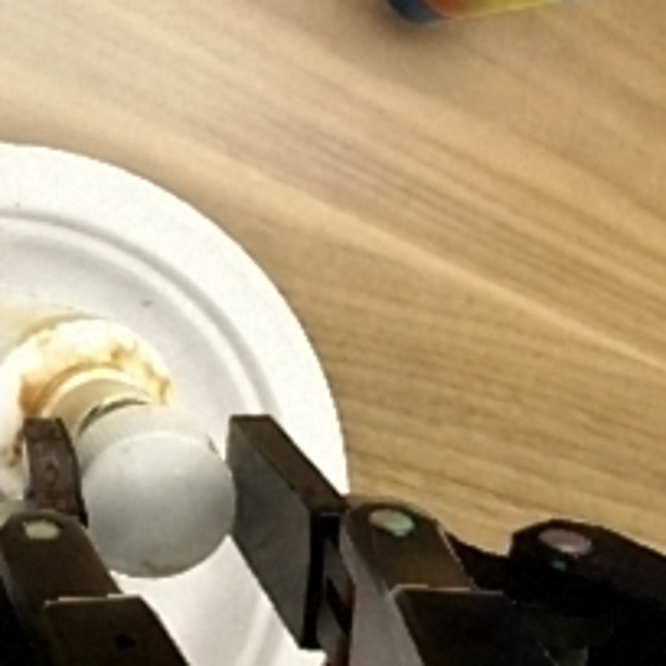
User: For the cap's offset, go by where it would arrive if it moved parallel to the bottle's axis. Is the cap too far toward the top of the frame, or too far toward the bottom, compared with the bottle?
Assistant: Too far toward the bottom
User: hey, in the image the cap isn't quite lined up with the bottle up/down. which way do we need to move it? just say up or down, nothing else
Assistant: up
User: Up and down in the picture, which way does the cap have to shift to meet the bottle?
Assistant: Up
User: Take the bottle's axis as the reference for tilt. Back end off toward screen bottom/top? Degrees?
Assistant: Toward screen bottom, 7.9°
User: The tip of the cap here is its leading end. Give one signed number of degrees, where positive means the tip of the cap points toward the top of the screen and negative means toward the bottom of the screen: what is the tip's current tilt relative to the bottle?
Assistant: 7.9
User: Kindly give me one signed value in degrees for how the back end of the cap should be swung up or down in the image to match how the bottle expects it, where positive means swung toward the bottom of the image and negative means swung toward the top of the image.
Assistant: -7.9°
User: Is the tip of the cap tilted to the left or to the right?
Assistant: The tip is tilted to the right.
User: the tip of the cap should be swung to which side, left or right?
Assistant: left
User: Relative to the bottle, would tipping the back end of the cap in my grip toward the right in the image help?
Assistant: Yes
